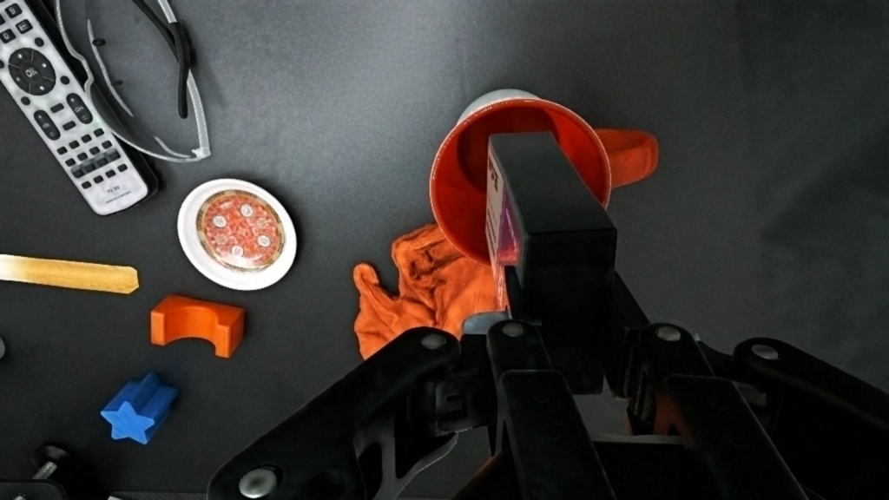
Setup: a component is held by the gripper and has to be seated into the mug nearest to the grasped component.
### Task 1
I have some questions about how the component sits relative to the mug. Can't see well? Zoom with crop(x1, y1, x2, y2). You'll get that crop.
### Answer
crop(260, 0, 650, 390)
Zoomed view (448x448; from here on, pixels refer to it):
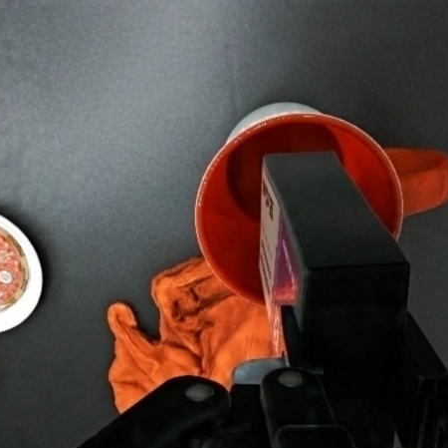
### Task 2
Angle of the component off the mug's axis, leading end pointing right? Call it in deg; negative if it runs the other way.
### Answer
-2
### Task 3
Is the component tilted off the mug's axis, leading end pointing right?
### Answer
no
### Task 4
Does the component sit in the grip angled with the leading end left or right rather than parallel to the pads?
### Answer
left
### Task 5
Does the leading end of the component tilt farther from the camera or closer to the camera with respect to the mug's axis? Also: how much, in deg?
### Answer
closer, 1 degree
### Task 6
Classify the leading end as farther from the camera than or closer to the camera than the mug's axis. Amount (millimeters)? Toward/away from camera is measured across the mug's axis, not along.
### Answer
closer, 4 mm
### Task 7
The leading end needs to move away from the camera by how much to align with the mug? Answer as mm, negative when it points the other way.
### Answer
+4
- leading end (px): (294, 212)
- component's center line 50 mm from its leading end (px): (309, 253)
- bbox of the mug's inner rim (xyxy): [203, 121, 395, 306]
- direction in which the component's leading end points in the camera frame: [0.01, -0.40, 0.92]
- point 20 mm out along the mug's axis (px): (302, 234)
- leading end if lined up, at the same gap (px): (298, 220)
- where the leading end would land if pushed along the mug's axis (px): (294, 212)
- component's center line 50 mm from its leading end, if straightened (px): (305, 251)
